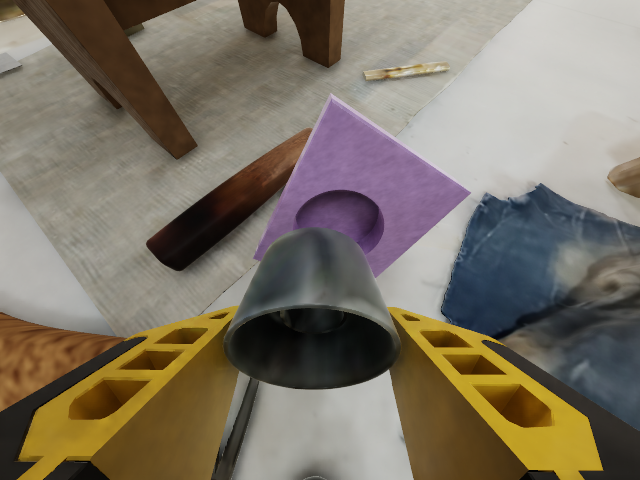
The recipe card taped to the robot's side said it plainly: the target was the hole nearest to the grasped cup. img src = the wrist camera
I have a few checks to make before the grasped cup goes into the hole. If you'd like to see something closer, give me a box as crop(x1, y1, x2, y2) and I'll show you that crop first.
crop(160, 110, 440, 390)
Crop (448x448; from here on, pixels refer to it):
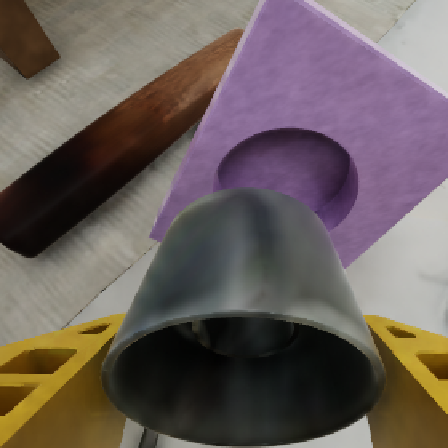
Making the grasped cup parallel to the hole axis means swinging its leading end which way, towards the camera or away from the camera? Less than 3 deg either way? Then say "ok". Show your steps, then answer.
If it were straight, the grasped cup would be seen about 47° from end-on
It's seen about 45° from end-on
Its back end leans 47 - 45 = 2° towards the camera, so its leading end points away from the camera
So: ok
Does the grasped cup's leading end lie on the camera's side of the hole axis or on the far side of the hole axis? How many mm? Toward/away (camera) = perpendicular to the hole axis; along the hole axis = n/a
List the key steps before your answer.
Leading end at x=248, y=252, hole at x=285, y=194
Gap along the axis ≈ 34.3 mm
Pushed straight in, it lands at x=250, y=187
Its miss has a component of 7.6 px towards the camera
Scale that way ≈ 2.01 px/mm
Offset = 7.6 / 2.01 = 3.8 mm
So: camera's side, 3.8 mm
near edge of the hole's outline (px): x=285, y=127
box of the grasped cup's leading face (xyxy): [166, 185, 329, 302]
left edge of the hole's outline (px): x=213, y=196
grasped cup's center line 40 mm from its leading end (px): x=244, y=379
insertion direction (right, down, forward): [0.01, -0.64, 0.77]
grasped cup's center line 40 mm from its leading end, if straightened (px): x=243, y=384
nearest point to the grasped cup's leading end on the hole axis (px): x=291, y=259
